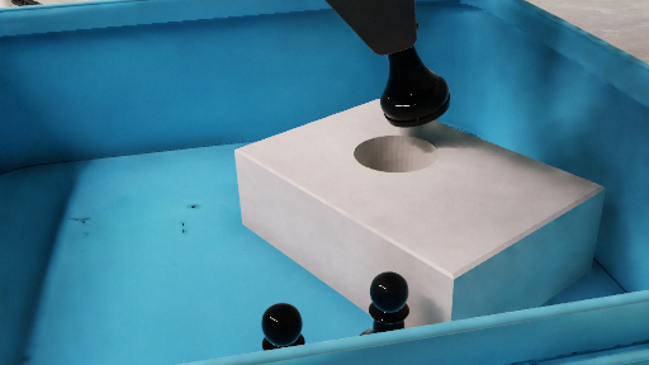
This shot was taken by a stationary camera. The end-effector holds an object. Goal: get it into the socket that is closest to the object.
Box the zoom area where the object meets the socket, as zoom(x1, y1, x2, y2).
zoom(310, 10, 530, 230)
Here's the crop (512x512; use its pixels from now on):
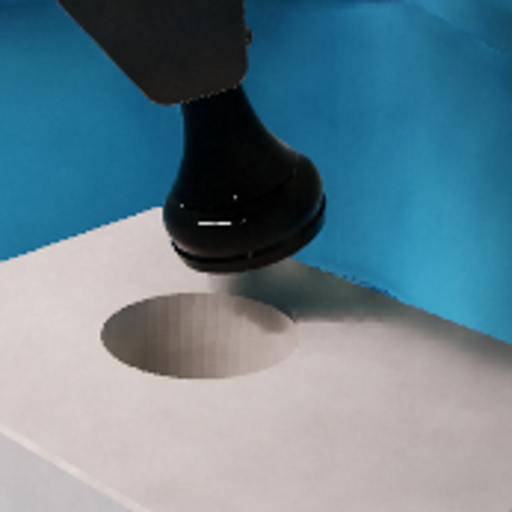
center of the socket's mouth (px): [199, 333]
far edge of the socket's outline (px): [201, 292]
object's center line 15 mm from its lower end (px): [219, 126]
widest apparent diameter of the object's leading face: 158 px
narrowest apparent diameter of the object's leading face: 74 px
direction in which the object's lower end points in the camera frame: [0.32, 0.79, 0.52]
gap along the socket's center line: 8 mm
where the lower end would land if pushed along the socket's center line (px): [249, 292]
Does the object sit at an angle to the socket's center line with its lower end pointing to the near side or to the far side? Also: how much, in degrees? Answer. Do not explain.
far side, 6.7°
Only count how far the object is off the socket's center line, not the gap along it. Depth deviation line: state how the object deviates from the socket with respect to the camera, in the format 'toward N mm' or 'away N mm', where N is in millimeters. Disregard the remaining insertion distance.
away 12 mm
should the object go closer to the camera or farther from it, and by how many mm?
closer to the camera, 12 mm
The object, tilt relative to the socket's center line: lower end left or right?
right
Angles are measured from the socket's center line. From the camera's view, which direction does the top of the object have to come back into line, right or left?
Right
